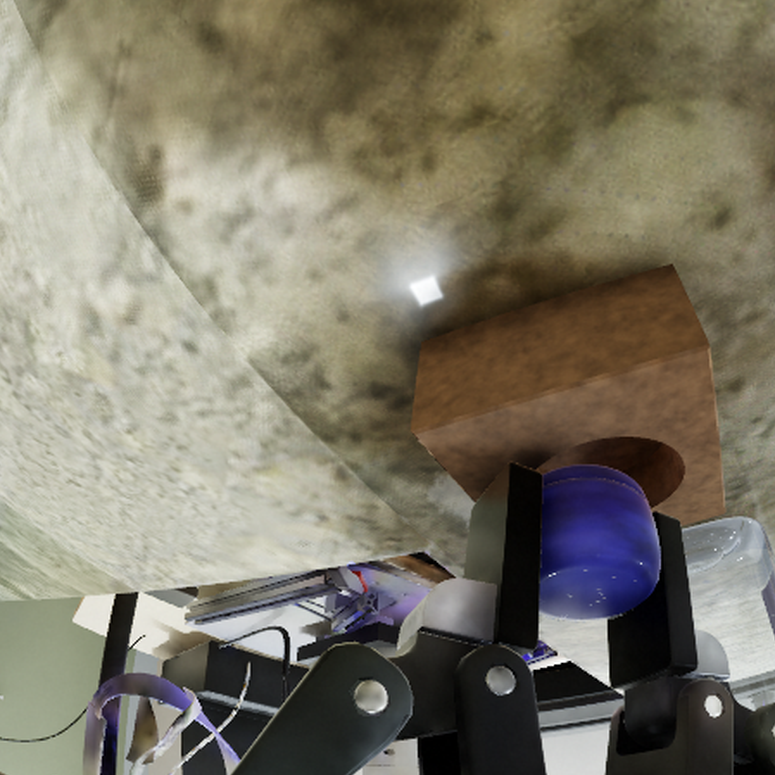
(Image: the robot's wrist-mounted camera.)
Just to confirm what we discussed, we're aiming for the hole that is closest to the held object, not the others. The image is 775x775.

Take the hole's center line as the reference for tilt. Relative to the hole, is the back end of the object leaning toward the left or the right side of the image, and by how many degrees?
Toward the left side, 3 degrees
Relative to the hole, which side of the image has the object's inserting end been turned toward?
Right
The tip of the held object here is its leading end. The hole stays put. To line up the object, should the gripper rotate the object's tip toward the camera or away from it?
Rotate the tip 9° toward the camera.
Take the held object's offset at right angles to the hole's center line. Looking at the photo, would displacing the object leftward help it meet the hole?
No
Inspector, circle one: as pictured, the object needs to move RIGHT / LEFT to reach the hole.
Right
